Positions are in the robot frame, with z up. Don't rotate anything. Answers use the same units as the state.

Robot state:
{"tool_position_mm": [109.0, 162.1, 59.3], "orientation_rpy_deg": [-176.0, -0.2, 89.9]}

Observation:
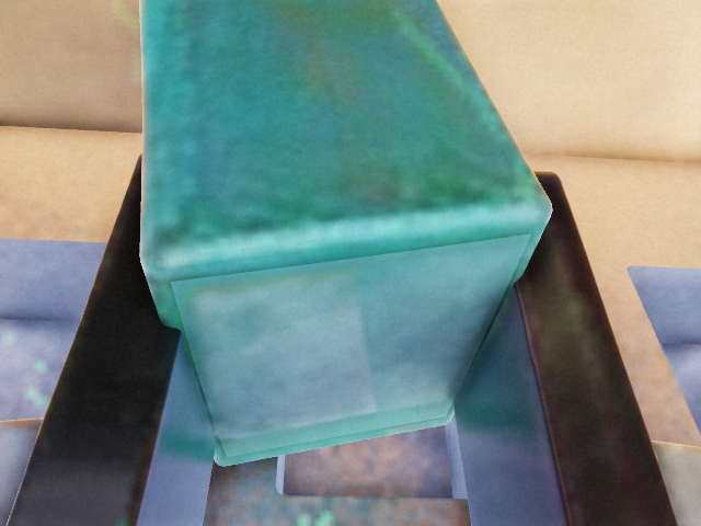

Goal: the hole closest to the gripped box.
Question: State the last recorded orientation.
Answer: [-176.0, -0.2, 89.9]

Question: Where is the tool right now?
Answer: [109.0, 162.1, 59.3]
